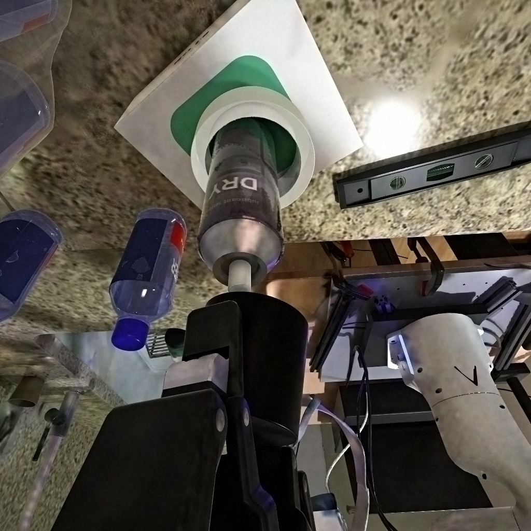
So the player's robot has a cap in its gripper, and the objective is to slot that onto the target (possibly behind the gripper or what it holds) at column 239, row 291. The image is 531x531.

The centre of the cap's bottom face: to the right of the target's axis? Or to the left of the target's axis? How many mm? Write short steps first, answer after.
Leading end at (255, 322), target at (239, 291)
Gap along the axis ≈ 17.5 mm
Pushed straight on, it lands at (255, 293)
Its miss has a component of 16.2 px to the right
Scale that way ≈ 1.93 px/mm
Offset = 16.2 / 1.93 = 8.4 mm
=> 8.4 mm right

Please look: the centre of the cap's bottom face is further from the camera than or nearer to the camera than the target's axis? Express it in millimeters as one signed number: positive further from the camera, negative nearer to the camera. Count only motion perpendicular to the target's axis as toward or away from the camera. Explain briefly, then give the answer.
Leading end at (255, 322), target at (239, 291)
Gap along the axis ≈ 17.5 mm
Pushed straight on, it lands at (255, 293)
Its miss has a component of 2.2 px further from the camera
Scale that way ≈ 1.18 px/mm
Offset = 2.2 / 1.18 = 1.9 mm
=> 1.9

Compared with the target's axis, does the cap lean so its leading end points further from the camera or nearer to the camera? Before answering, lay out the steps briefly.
If it were straight, the cap would be seen about 58° from end-on
It's seen about 61° from end-on
Its back end leans 61 - 58 = 3° further from the camera, so its leading end points nearer to the camera
=> nearer
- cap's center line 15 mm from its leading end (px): (249, 351)
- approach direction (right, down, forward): [-0.03, -0.73, 0.68]
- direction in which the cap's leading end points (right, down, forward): [0.18, -0.75, 0.64]
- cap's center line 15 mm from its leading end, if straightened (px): (255, 351)
